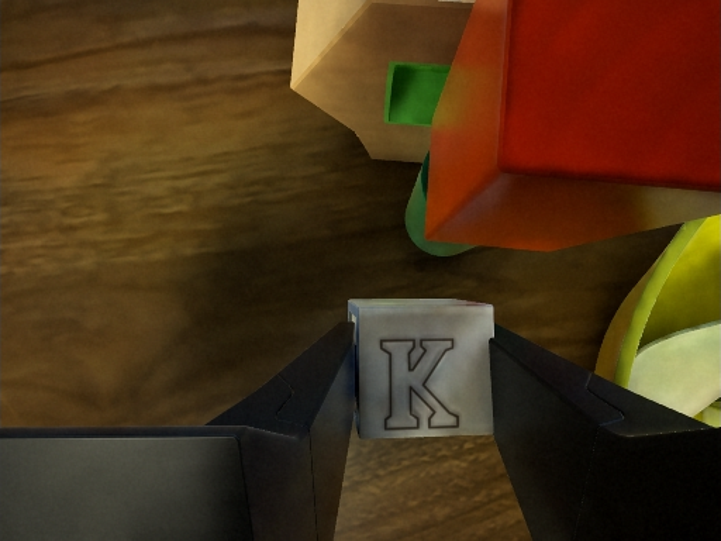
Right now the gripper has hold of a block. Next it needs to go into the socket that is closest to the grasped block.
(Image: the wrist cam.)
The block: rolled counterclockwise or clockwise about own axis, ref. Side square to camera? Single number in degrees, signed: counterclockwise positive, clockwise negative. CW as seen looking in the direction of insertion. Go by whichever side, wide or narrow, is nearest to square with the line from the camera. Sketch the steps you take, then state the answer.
Across its leading end, its midline runs from (352, 301) to (470, 300)
Square to the camera, that would run from (352, 301) to (473, 301)
So it's rolled about 12° clockwise
Answer: -12
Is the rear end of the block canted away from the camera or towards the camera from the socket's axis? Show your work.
If it were straight, the block would be seen about 90° from end-on
It's seen about 93° from end-on
Its rear end leans 93 - 90 = 3° away from the camera, so its leading end points towards the camera
Answer: Away
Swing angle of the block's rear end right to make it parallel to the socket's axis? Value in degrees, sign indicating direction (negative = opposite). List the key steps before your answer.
Leading end at (412, 301)
20 mm back along its center line: (412, 381)
If it were straight, that would be at (405, 382)
The difference has a component of 6.6 px right
At about 4.07 px/mm, that's 6.6 / 4.07 = 1.6 mm
Its rear end leans asin(1.6 / 20) = 5° that way, so its leading end points left
Answer: -5
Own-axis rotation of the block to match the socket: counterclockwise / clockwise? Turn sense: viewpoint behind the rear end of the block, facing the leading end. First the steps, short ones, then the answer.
Across its leading end, its midline runs from (352, 301) to (470, 300)
Matched to the socket, that would run from (352, 301) to (472, 301)
So it's rolled about 7° clockwise
Answer: Counterclockwise
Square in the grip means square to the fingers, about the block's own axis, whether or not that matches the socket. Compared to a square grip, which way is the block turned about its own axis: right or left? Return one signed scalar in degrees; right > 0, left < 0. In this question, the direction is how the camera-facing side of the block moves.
+7
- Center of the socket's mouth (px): (452, 101)
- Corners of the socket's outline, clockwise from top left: (393, 64), (538, 73), (496, 129), (388, 121)
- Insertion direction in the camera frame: [0.08, -0.99, 0.06]
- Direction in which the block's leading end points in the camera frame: [0.00, -1.00, 0.02]
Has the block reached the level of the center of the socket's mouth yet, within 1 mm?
No
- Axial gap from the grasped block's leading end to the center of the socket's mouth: 51.3 mm
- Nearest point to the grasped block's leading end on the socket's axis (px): (436, 303)
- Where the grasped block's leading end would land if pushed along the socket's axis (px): (427, 101)
